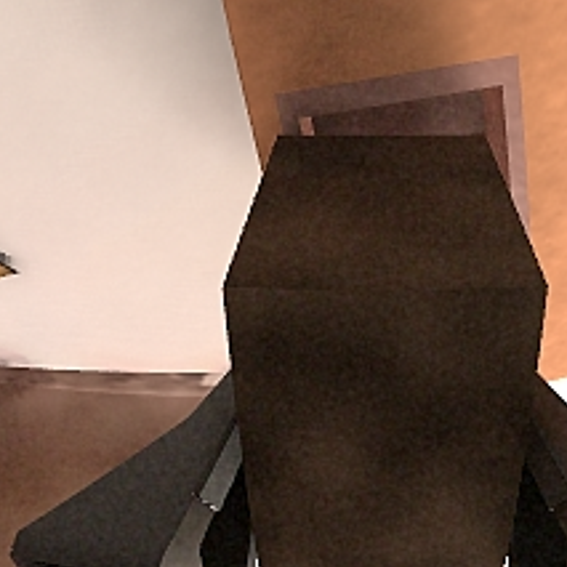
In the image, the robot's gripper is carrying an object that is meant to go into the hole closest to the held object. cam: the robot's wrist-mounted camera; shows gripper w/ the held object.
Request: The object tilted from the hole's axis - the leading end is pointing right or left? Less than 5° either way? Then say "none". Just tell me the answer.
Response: none
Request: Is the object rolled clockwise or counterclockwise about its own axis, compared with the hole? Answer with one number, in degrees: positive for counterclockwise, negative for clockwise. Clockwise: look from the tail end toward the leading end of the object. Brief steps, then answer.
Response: Across its leading end, its midline runs from [284, 278] to [476, 278]
Matched to the hole, that would run from [286, 290] to [476, 265]
So it's rolled about 9° clockwise
Final answer: -9
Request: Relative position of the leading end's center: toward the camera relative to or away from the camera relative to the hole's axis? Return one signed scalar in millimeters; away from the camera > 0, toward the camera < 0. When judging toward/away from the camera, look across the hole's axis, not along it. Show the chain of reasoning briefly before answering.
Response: Leading end at [380, 279], hole at [420, 237]
Gap along the axis ≈ 10.2 mm
Pushed straight in, it lands at [378, 256]
Its miss has a component of 12.1 px away from the camera
Scale that way ≈ 3.01 px/mm
Offset = 12.1 / 3.01 = 4.0 mm
Final answer: 4.0
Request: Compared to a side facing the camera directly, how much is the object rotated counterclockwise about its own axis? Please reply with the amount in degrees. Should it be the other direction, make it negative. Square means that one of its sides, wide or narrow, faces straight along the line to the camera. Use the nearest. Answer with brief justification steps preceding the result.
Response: Across its leading end, its midline runs from [284, 278] to [476, 278]
Square to the camera, that would run from [284, 279] to [476, 276]
So it's rolled about 1° clockwise
Final answer: -1
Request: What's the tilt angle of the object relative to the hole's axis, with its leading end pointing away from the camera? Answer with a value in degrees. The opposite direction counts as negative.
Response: 7
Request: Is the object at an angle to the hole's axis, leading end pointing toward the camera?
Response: no
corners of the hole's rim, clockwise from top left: [298, 118], [502, 85], [518, 330], [351, 358]
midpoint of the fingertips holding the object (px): [382, 376]
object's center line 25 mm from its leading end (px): [381, 333]
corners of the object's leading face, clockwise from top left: [277, 134], [485, 134], [467, 395], [292, 395]
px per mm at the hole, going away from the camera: 3.0
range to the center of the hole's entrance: 20.1 cm
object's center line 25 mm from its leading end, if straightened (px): [389, 343]
